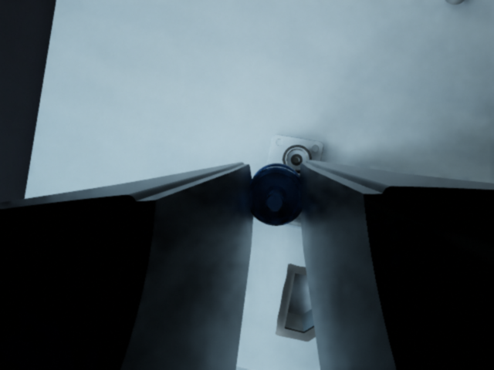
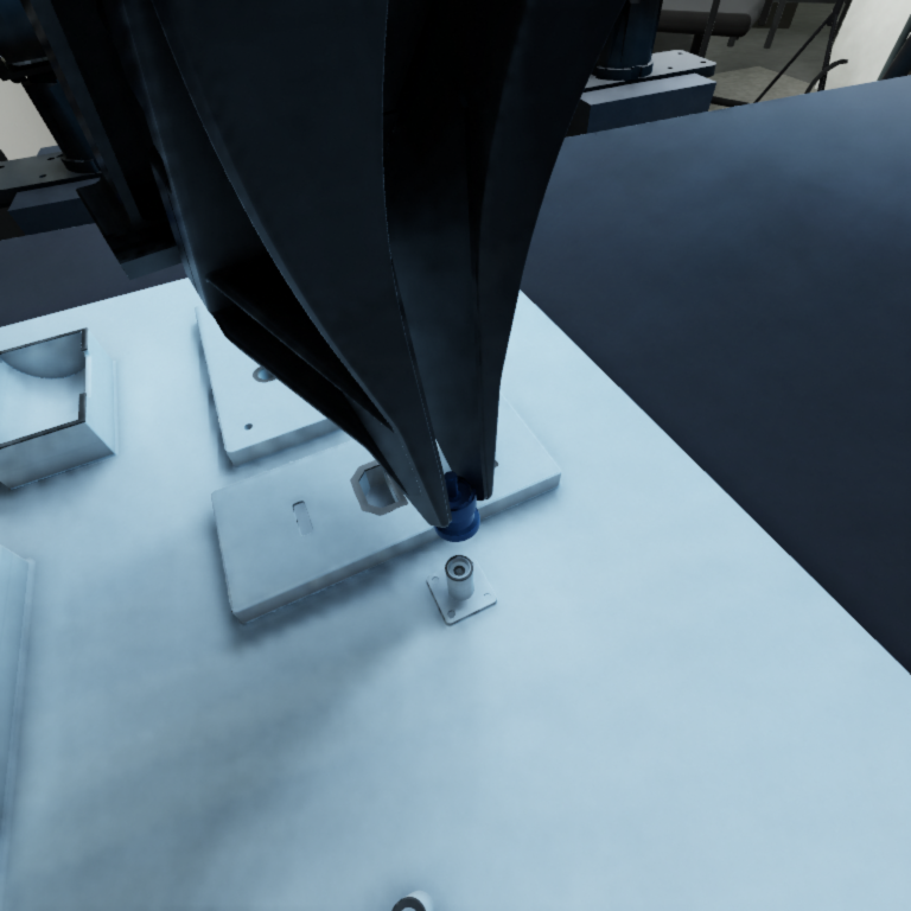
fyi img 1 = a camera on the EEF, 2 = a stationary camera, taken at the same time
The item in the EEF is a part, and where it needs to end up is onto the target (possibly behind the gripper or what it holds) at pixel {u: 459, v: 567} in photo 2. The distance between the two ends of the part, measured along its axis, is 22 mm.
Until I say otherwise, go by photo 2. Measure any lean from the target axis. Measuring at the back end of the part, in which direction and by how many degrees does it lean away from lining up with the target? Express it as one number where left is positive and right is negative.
+2°
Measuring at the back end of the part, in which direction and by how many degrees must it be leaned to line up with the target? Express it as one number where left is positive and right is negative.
-2°
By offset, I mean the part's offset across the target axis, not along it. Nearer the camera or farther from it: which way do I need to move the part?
Nearer the camera.
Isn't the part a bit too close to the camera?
No
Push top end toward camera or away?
toward
